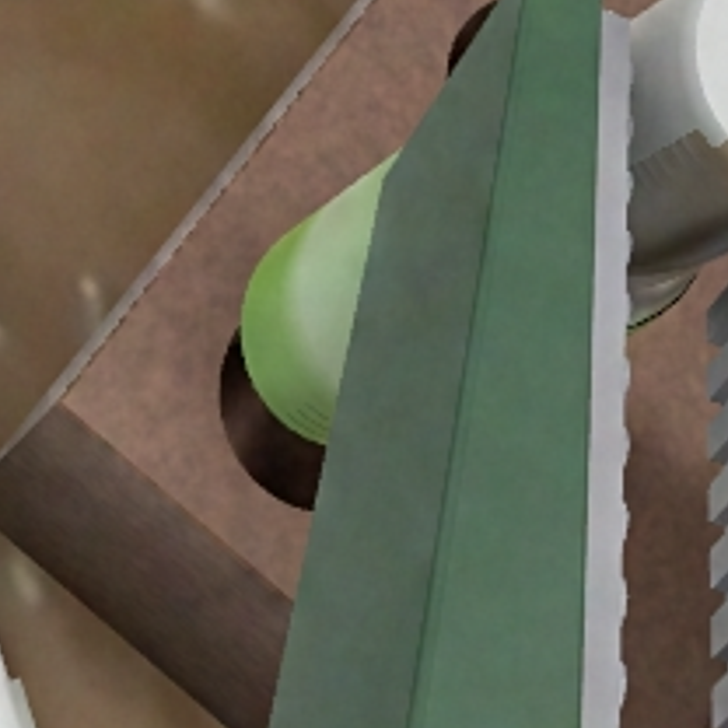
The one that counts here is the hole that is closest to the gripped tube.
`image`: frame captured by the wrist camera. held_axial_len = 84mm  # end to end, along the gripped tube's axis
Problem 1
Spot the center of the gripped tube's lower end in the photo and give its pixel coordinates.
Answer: (344, 333)
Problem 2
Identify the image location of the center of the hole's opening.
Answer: (331, 393)
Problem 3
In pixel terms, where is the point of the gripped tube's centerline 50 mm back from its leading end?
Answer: (559, 204)
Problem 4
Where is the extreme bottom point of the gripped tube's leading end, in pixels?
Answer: (339, 451)
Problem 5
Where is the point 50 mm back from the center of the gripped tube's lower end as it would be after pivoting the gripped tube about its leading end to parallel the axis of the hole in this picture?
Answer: (567, 158)
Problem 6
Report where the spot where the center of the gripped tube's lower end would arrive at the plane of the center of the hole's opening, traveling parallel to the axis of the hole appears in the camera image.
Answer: (287, 377)
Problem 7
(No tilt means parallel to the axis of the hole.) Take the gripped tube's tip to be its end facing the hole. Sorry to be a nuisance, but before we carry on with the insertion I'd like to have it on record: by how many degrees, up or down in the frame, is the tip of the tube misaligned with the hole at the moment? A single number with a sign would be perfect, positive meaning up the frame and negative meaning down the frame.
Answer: +4°
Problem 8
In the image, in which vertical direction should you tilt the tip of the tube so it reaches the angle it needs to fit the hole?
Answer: Down
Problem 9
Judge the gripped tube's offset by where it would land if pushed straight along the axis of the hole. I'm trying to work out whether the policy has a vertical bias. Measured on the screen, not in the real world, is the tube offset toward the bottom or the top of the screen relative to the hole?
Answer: Top
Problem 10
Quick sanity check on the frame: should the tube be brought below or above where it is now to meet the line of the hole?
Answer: Below
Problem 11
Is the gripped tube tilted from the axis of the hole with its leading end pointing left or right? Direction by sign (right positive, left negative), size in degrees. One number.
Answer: 1
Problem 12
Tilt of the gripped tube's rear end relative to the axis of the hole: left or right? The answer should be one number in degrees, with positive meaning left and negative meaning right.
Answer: 1
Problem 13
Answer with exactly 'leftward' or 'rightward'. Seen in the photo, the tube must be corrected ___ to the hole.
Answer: rightward
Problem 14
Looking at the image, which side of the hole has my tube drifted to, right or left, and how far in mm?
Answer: Left, 4.3 mm
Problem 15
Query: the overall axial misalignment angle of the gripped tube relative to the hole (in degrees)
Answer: 4°
